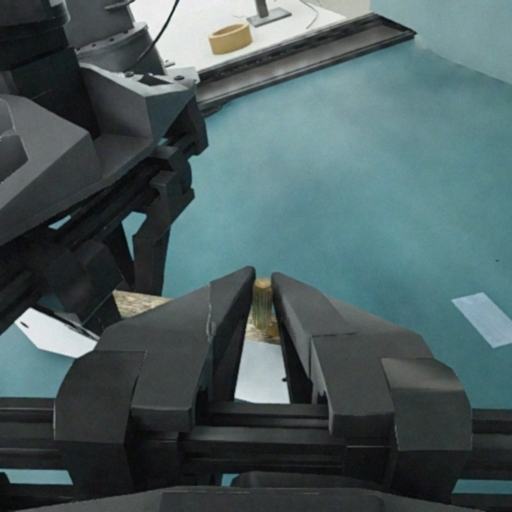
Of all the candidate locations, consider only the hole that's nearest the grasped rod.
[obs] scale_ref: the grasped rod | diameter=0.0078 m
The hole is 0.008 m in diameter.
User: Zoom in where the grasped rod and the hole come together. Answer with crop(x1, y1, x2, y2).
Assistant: crop(210, 260, 310, 360)
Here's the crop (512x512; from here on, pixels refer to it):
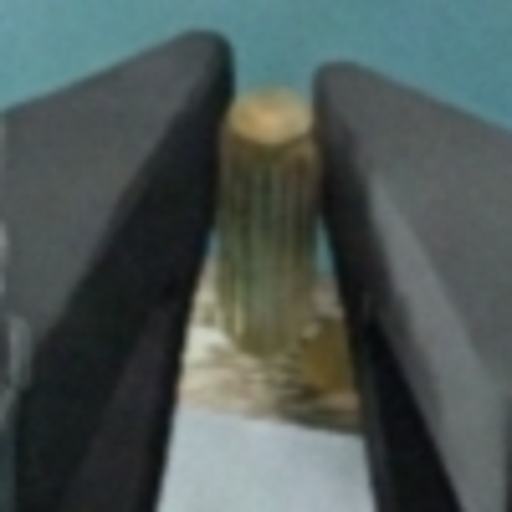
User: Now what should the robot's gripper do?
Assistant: Swing the grasped rod's tail end 15° left and 6° away from the camera, pivoting on its leading end. Shift the grasped rod 5.9 mm right and 3.9 mm toward the camera. Then guide it straight in.
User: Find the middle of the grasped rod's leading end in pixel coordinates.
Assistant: (263, 333)
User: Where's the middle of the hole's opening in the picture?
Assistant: (349, 353)
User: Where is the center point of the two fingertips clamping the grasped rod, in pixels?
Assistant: (272, 99)
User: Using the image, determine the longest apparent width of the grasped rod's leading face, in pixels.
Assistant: 89 px
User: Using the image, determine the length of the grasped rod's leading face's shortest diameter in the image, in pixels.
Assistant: 68 px
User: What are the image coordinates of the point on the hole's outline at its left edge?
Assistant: (301, 371)
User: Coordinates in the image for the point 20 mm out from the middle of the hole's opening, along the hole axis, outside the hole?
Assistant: (288, 179)
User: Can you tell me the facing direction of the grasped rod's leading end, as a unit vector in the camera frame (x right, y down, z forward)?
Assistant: [-0.02, 0.76, 0.65]
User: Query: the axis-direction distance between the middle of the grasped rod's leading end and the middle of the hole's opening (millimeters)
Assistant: 1.5 mm
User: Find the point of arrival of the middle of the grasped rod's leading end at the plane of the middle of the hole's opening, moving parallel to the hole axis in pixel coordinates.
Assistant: (268, 345)
